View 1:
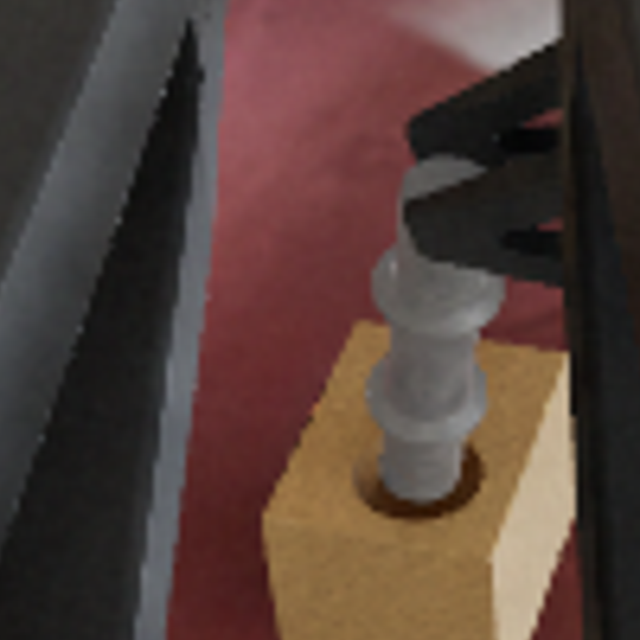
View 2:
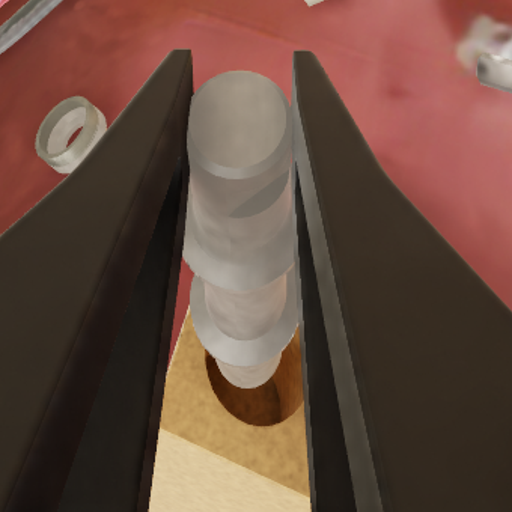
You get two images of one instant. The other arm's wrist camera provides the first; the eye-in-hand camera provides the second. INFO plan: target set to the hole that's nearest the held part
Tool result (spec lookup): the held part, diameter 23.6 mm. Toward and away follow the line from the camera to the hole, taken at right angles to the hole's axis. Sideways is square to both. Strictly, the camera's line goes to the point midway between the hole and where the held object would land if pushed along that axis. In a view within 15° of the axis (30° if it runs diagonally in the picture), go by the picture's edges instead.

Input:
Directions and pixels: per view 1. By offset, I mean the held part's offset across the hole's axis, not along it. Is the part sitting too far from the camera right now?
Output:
No

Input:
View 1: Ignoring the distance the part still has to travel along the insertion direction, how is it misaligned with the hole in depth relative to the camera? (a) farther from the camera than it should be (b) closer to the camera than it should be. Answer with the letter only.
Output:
b

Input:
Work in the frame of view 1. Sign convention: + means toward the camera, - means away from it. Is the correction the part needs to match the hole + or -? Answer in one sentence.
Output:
The correction is -.

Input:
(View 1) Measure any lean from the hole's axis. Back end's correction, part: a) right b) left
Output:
b

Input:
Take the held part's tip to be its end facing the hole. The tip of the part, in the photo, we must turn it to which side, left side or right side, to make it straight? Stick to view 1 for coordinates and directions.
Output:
right

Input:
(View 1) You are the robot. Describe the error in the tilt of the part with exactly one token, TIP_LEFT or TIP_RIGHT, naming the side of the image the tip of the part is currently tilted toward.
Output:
TIP_LEFT

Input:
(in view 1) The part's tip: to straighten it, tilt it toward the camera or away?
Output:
Toward, by 12.9°.

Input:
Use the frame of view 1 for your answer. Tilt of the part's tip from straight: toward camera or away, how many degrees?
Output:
Away, 12.9°

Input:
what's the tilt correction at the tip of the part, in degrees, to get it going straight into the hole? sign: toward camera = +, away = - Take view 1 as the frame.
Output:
+12.9°
